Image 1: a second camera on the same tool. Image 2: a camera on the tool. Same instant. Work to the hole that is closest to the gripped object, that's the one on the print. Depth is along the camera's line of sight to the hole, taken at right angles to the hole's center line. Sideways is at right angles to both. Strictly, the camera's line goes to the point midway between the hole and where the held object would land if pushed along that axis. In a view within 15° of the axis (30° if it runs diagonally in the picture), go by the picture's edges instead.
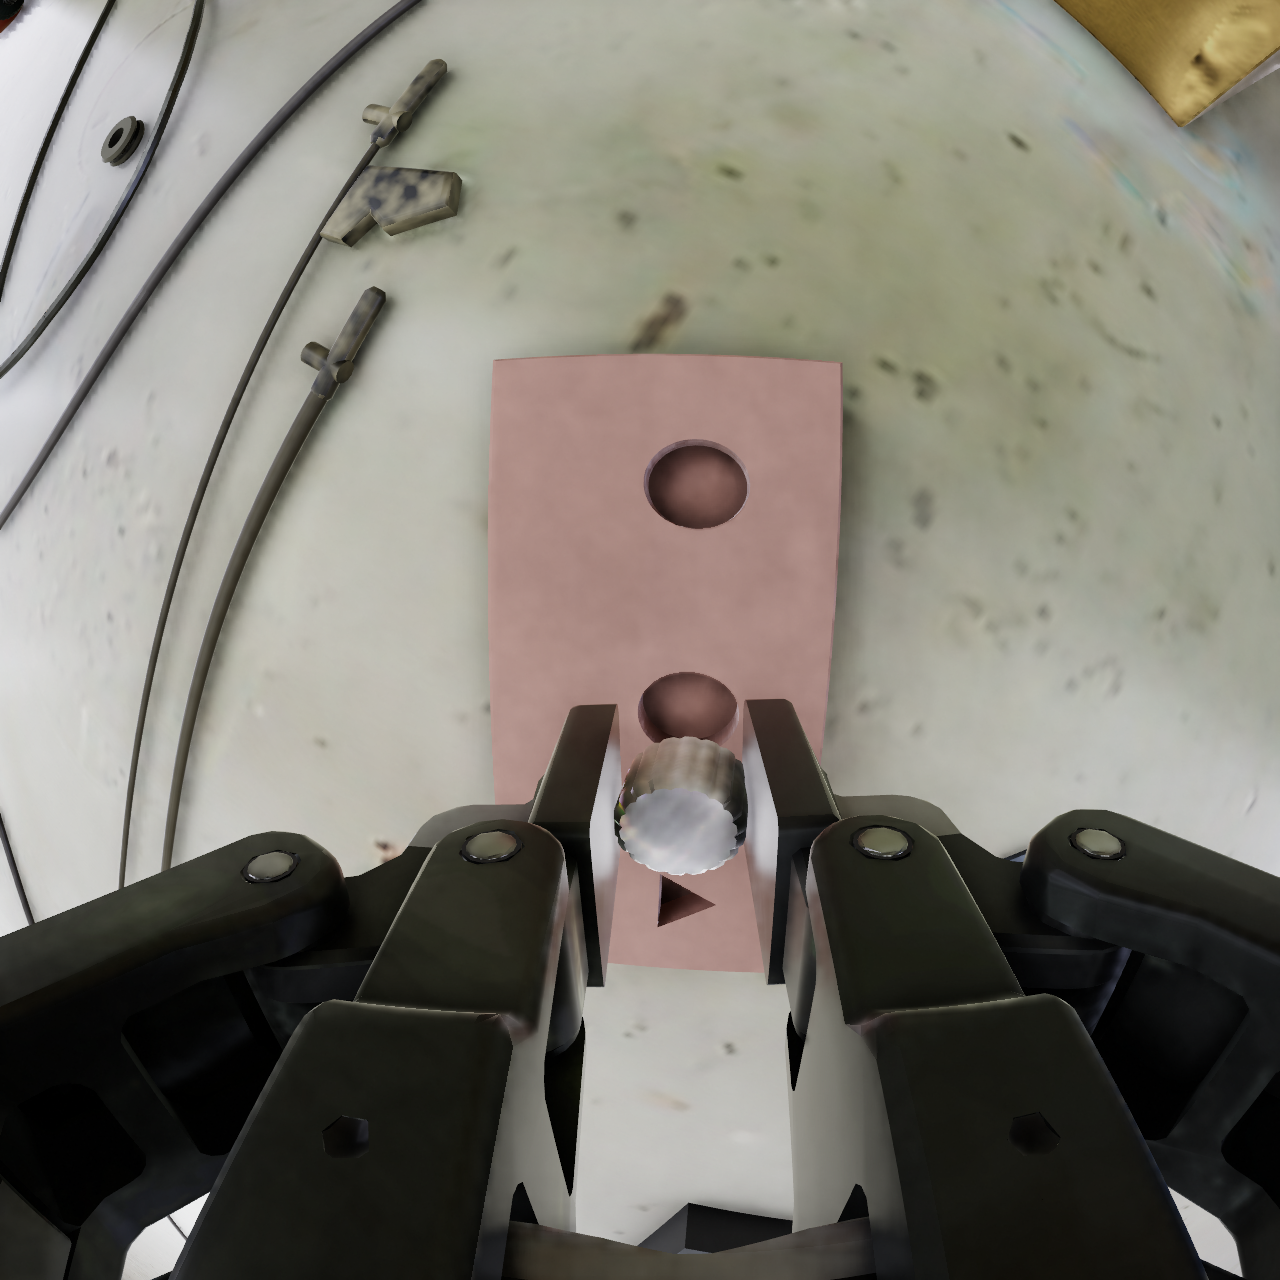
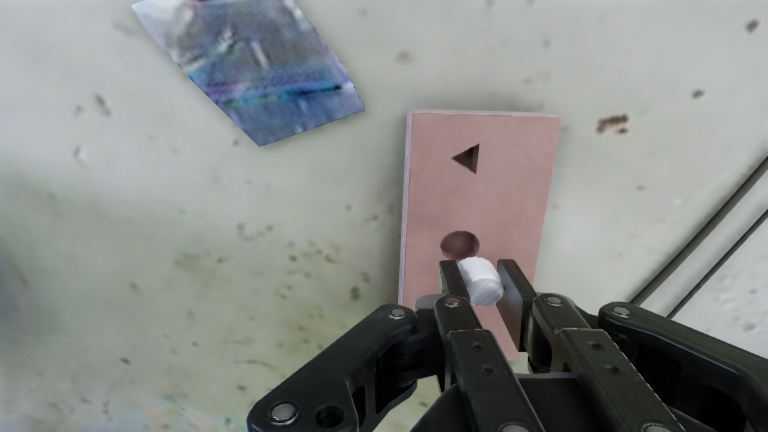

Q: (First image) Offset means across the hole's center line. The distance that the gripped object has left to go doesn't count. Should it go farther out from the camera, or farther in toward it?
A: Farther in toward the camera, 1.3 mm.
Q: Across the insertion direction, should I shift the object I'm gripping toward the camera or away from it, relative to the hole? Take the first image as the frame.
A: I should shift it toward the camera.
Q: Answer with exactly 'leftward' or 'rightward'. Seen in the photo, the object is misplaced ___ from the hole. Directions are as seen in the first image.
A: rightward
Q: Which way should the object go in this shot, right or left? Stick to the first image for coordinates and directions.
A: It should go left.
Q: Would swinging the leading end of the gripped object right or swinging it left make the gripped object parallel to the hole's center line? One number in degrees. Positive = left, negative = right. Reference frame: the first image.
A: 1
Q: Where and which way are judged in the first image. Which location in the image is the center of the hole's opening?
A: [688, 713]
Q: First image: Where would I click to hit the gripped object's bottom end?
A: [687, 784]
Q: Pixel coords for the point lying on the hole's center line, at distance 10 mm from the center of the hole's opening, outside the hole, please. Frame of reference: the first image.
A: [686, 729]
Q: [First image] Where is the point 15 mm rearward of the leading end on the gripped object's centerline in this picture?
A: [680, 830]
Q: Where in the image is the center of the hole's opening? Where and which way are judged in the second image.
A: [459, 246]
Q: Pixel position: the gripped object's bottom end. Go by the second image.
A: [473, 273]
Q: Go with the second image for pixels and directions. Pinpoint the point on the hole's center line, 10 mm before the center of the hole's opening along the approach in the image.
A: [464, 254]
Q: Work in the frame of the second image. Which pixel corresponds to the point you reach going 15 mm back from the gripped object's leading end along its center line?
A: [483, 290]
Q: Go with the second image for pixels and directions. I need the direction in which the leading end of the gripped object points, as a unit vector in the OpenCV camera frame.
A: [-0.05, -0.33, 0.94]
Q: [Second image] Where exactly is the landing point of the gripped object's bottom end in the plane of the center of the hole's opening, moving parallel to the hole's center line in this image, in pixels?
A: [457, 243]
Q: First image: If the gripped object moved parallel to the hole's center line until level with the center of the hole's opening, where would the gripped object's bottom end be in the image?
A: [694, 720]
